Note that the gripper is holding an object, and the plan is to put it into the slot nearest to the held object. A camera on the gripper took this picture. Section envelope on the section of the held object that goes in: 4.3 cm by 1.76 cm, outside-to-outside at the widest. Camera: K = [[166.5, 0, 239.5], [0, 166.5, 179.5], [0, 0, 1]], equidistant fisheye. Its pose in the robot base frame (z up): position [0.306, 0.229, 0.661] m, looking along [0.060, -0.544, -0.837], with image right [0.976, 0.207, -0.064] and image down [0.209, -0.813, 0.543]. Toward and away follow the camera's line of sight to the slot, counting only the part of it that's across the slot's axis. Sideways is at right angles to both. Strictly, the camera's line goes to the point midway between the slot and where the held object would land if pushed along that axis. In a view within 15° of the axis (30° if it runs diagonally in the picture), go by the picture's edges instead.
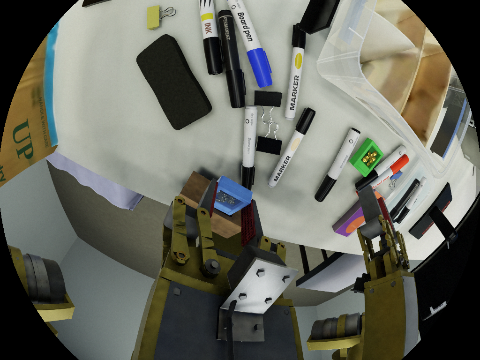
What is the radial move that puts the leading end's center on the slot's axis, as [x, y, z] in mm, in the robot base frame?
[3.6, -1.1, -1.7]
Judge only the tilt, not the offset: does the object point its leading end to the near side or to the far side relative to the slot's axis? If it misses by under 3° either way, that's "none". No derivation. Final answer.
far side
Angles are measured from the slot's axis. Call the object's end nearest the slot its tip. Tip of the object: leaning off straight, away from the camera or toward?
Away
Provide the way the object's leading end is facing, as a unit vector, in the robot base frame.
[-0.34, -0.86, -0.38]
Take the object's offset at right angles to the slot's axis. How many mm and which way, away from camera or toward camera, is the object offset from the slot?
3.1 mm toward the camera.
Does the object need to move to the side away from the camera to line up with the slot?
Yes
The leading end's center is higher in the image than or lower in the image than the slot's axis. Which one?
higher
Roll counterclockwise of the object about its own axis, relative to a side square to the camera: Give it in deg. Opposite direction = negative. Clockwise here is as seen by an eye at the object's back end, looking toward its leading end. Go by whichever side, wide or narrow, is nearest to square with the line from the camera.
27
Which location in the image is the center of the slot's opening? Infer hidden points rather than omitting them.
[220, 205]
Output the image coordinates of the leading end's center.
[218, 204]
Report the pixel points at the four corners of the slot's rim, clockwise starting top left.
[208, 192], [234, 207], [231, 217], [204, 202]
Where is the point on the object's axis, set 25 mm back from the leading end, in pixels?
[225, 197]
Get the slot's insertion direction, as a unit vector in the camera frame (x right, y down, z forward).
[-0.55, 0.51, 0.66]
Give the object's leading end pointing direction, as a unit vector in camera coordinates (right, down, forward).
[-0.49, 0.43, 0.76]
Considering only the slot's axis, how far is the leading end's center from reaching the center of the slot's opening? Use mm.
2.7 mm
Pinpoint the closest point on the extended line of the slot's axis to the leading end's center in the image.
[221, 204]
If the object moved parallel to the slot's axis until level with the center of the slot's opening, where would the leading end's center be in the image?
[217, 204]
